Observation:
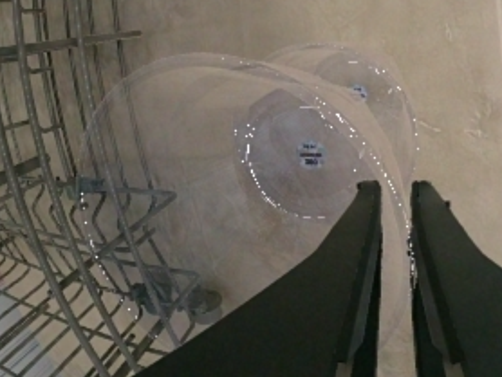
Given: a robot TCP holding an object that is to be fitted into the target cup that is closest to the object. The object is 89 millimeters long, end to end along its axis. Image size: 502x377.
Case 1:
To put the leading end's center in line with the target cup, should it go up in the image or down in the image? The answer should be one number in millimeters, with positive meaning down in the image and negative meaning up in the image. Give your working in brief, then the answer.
Leading end at x=312, y=152, target cup at x=319, y=141
Gap along the axis ≈ 6.2 mm
Pushed straight in, it lands at x=316, y=147
Its miss has a component of 6.7 px down in the image
Scale that way ≈ 2.23 px/mm
Offset = 6.7 / 2.23 = 3.0 mm
=> -3.0

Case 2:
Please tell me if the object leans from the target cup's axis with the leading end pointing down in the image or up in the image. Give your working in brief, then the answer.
Leading end at x=312, y=152
50 mm back along its center line: x=273, y=192
If it were straight, that would be at x=267, y=210
The difference has a component of 17.6 px up in the image
At about 2.96 px/mm, that's 17.6 / 2.96 = 5.9 mm
Its rear end leans asin(5.9 / 50) = 7° that way, so its leading end points down in the image
=> down

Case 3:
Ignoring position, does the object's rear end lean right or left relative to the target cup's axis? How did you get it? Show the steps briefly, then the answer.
Leading end at x=312, y=152
50 mm back along its center line: x=273, y=192
If it were straight, that would be at x=267, y=210
The difference has a component of 7.9 px right
At about 3.11 px/mm, that's 7.9 / 3.11 = 2.5 mm
Its rear end leans asin(2.5 / 50) = 3° that way, so its leading end points left
=> right
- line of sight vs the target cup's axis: 25°
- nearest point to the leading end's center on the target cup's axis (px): x=315, y=146
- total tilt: 7°
